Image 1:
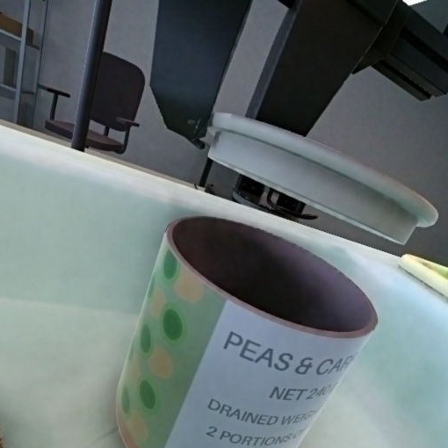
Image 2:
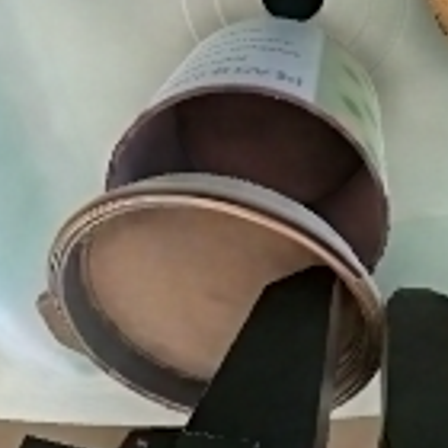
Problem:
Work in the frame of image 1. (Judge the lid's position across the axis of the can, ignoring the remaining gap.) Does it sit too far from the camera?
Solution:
Yes.
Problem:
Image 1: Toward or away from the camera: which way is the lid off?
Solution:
Away from the camera
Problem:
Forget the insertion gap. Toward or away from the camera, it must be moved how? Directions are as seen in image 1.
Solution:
Toward the camera
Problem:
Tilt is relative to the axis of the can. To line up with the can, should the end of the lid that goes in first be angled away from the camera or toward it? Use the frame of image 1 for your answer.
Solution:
away
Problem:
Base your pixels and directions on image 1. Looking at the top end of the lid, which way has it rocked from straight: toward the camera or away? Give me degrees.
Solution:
Away from the camera, 6°
